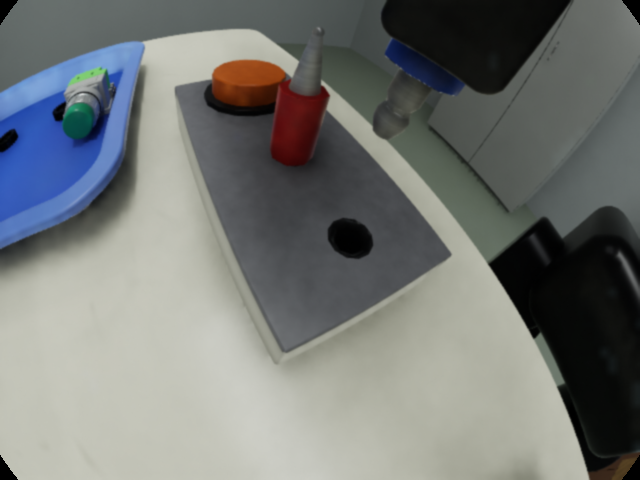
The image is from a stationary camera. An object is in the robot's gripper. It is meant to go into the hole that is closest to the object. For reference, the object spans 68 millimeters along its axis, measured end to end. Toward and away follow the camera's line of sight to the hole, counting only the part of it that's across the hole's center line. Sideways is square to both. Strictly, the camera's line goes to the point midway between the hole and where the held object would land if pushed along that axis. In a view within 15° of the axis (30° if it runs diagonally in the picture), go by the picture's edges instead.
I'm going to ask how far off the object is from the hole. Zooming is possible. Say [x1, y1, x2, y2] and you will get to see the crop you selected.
[220, 0, 530, 310]
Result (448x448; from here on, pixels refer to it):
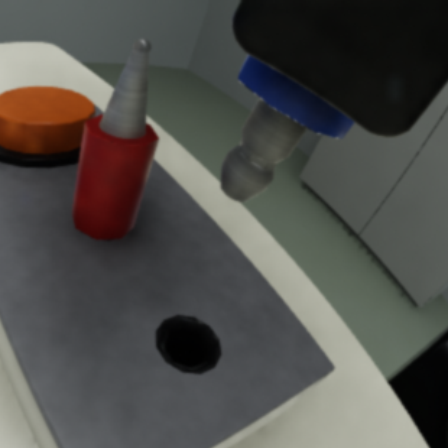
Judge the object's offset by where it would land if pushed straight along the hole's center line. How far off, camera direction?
4 mm too far from the camera.
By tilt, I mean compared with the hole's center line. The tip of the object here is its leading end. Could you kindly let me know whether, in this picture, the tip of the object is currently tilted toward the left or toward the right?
The tip is tilted toward the left.
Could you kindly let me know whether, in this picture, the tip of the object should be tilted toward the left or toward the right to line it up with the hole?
The tip should be tilted toward the right.
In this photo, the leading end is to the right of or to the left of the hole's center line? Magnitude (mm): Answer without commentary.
Left, 5 mm
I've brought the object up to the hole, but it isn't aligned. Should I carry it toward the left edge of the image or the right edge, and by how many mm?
The right edge, 5 mm
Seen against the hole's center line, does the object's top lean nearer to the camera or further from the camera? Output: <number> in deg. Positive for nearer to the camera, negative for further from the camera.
0
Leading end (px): (233, 192)
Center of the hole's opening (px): (189, 343)
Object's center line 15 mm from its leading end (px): (279, 118)
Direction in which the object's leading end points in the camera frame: [-0.31, 0.48, 0.82]
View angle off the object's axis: 61°
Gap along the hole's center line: 35 mm
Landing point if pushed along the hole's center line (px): (173, 320)
